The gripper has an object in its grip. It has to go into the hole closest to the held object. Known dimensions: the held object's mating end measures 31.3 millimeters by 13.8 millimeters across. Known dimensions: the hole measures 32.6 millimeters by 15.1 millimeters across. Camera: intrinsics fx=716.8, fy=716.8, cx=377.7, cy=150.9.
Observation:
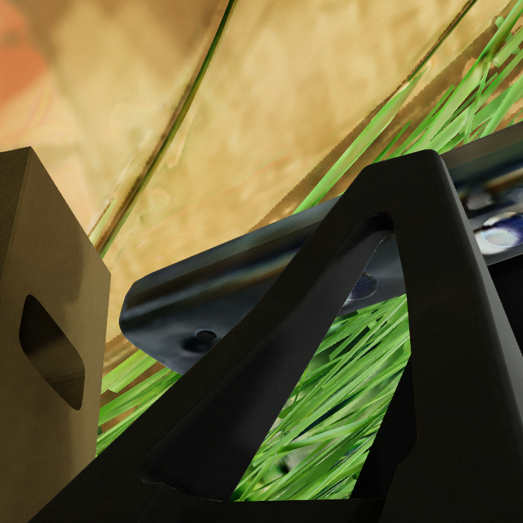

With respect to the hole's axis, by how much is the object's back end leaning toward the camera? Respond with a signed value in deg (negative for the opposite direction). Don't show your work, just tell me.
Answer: 20

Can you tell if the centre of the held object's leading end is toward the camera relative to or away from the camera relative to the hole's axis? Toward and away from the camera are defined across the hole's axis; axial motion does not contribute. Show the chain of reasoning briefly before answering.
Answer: Leading end at [144, 335], hole at [54, 355]
Gap along the axis ≈ 21.6 mm
Pushed straight in, it lands at [44, 358]
Its miss has a component of 10.7 px toward the camera
Scale that way ≈ 1.98 px/mm
Offset = 10.7 / 1.98 = 5.4 mm
So: toward

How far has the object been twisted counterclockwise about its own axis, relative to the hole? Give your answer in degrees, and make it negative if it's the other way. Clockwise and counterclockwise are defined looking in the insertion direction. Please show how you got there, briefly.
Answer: Across its leading end, its midline runs from [139, 355] to [149, 316]
Matched to the hole, that would run from [140, 356] to [148, 316]
So it's rolled about 2° clockwise
So: -2

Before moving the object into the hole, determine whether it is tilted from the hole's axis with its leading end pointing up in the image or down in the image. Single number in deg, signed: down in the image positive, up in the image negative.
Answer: 3
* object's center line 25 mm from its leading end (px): [244, 306]
